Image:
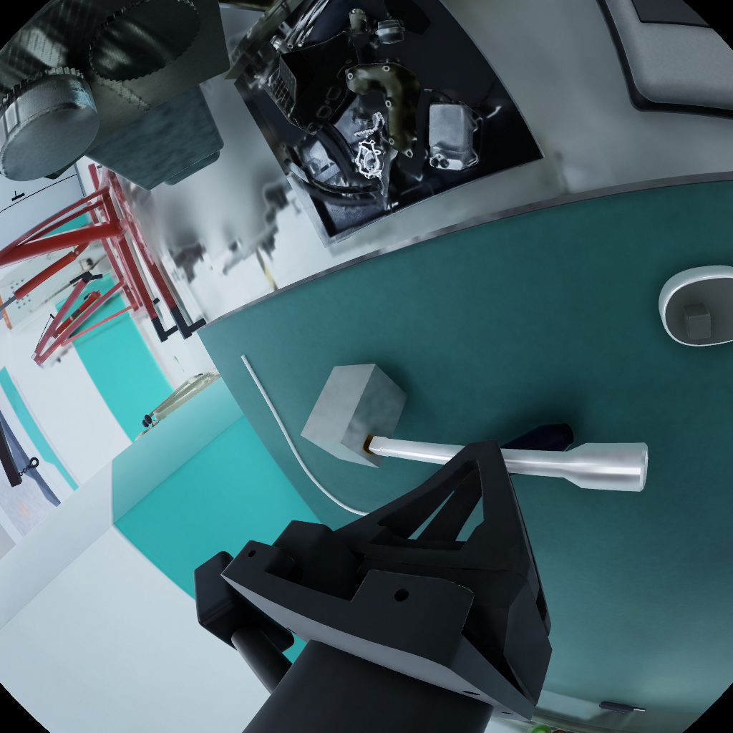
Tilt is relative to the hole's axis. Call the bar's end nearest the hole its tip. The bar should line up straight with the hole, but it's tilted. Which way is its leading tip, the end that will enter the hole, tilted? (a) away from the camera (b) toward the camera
a
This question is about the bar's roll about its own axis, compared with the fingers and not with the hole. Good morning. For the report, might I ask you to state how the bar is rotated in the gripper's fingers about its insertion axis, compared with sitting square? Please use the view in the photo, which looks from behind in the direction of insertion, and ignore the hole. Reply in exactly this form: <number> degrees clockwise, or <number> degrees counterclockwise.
24 degrees counterclockwise
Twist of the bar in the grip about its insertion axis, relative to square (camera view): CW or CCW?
CCW
